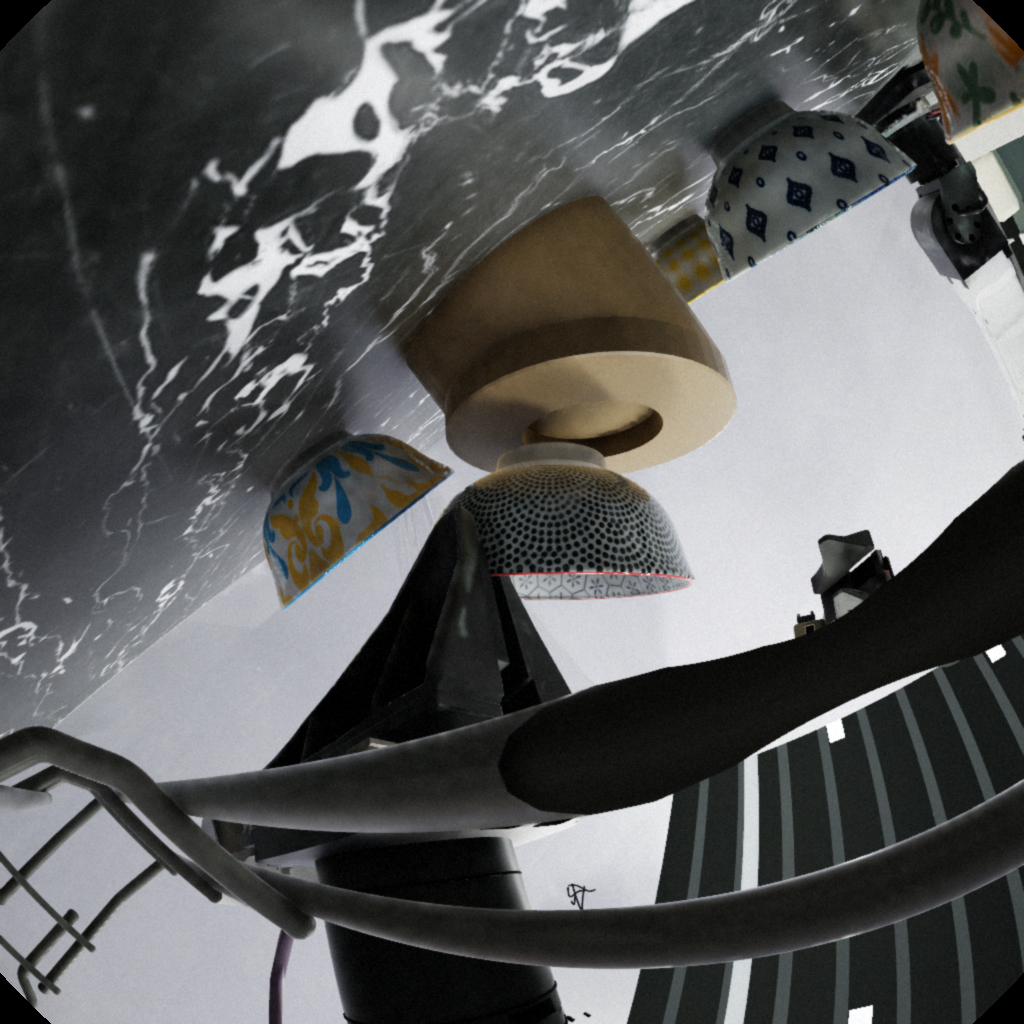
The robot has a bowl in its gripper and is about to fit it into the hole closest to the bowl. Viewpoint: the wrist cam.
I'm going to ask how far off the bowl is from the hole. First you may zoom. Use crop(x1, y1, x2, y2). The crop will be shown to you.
crop(390, 320, 780, 710)
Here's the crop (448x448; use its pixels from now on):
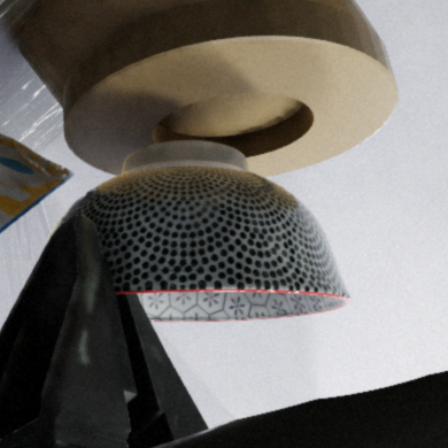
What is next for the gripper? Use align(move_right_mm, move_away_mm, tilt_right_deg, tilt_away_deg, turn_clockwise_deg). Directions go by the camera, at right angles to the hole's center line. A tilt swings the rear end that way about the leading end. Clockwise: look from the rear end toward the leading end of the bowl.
align(20.3, -3.0, 4, 0, 0)
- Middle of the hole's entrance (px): [233, 131]
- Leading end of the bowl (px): [185, 163]
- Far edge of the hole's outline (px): [234, 159]
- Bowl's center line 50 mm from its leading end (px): [187, 290]
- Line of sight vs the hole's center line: 66.8 deg
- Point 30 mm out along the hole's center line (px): [243, 204]
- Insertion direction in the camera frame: [-0.07, -0.96, 0.26]
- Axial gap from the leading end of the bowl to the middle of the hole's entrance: 9.9 mm
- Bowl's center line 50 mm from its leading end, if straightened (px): [197, 289]
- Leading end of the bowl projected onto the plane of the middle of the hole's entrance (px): [183, 139]
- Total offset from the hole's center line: 20.5 mm
